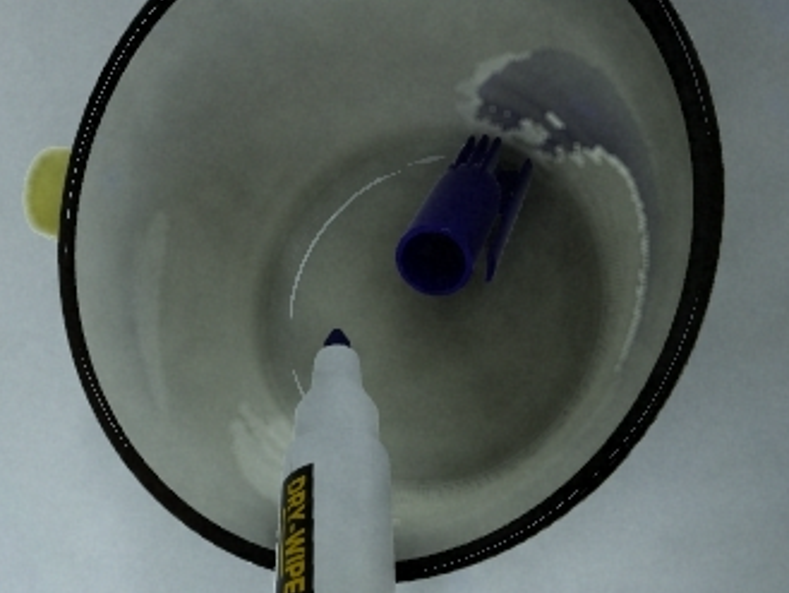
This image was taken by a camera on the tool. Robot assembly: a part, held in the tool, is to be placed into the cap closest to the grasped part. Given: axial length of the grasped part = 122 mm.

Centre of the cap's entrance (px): [433, 262]
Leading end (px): [337, 331]
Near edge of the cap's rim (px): [448, 236]
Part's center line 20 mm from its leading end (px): [336, 419]
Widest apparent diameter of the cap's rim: 66 px
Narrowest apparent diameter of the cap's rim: 58 px
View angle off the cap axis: 36°
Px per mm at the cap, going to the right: 5.0
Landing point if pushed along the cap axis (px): [404, 220]
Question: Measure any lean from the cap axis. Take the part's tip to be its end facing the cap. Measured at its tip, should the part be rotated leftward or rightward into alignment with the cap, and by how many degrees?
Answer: Rightward, 20°
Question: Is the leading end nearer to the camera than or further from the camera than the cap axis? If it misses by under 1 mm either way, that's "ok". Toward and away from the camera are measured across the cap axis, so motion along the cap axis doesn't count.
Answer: Nearer
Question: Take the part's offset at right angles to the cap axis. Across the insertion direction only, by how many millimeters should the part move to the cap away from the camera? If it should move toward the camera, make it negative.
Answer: +4.8 mm
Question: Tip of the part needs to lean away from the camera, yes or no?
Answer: No
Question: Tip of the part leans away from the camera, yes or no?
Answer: Yes
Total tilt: 21°
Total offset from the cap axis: 10.2 mm
